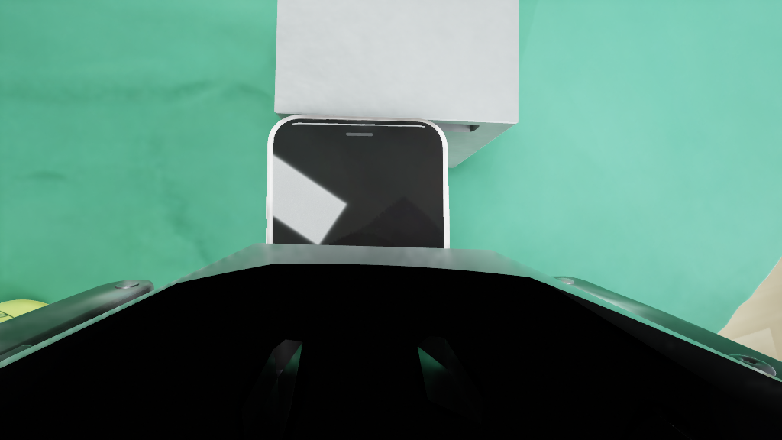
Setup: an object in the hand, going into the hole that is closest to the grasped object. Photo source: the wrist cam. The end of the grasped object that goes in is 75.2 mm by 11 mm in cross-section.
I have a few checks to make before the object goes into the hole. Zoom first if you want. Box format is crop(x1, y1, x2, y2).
crop(100, 0, 510, 410)
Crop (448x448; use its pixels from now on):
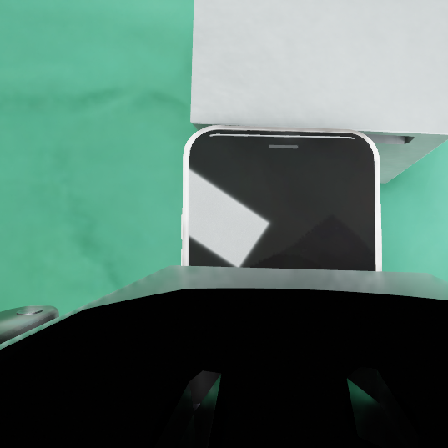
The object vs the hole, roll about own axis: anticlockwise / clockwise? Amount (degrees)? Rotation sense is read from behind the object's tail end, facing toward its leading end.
1° clockwise
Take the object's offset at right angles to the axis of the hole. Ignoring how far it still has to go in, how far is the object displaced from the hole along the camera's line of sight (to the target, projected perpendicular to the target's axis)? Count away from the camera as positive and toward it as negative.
-11 mm
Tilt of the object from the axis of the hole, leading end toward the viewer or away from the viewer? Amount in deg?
1° away
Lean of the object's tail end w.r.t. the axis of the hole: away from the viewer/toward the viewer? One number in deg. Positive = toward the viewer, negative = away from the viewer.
+1
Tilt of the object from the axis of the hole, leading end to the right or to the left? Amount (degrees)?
1° left
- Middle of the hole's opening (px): [322, 137]
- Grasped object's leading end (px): [283, 129]
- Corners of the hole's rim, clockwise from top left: [230, 128], [416, 136], [406, 144], [234, 137]
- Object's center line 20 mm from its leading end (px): [283, 180]
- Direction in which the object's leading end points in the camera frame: [0.00, -1.00, 0.04]
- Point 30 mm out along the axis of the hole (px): [321, 207]
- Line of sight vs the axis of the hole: 73°
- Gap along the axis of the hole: 1 mm
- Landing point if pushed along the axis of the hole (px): [283, 126]
